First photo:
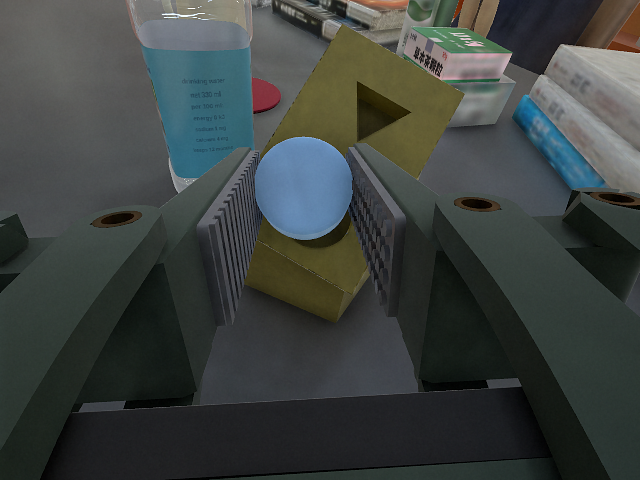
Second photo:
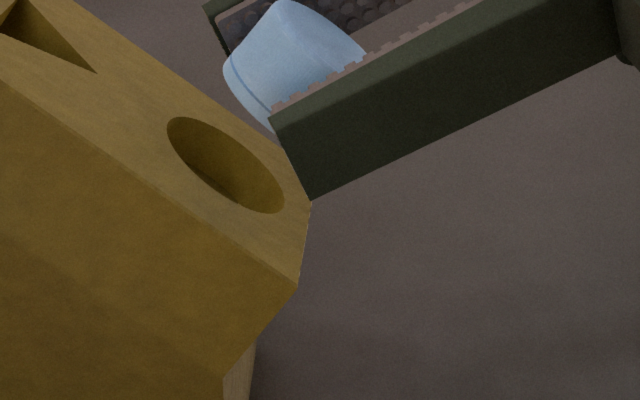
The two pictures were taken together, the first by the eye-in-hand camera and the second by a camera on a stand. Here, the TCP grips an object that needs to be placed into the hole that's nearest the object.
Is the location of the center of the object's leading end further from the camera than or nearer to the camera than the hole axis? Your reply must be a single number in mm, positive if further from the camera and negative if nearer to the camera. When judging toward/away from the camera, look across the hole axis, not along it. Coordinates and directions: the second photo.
-4.6

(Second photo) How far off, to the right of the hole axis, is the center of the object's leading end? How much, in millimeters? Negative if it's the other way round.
1.9

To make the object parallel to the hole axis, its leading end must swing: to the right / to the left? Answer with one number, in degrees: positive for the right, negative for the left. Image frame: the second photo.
1
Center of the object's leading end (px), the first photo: [304, 196]
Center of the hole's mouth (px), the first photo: [316, 210]
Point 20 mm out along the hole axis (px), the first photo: [318, 200]
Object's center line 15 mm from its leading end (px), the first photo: [303, 187]
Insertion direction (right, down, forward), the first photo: [-0.04, 0.10, 0.99]
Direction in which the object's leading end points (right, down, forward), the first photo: [-0.03, 0.07, 1.00]
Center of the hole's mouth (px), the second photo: [226, 164]
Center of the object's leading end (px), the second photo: [280, 109]
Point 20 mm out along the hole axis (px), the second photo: [278, 97]
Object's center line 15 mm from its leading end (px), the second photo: [322, 58]
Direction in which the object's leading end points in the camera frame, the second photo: [-0.61, 0.71, 0.34]
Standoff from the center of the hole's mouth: 19.6 mm
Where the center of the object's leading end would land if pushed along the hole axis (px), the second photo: [228, 175]
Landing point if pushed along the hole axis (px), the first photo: [305, 207]

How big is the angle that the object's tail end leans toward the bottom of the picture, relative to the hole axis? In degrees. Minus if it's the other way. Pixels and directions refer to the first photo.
1
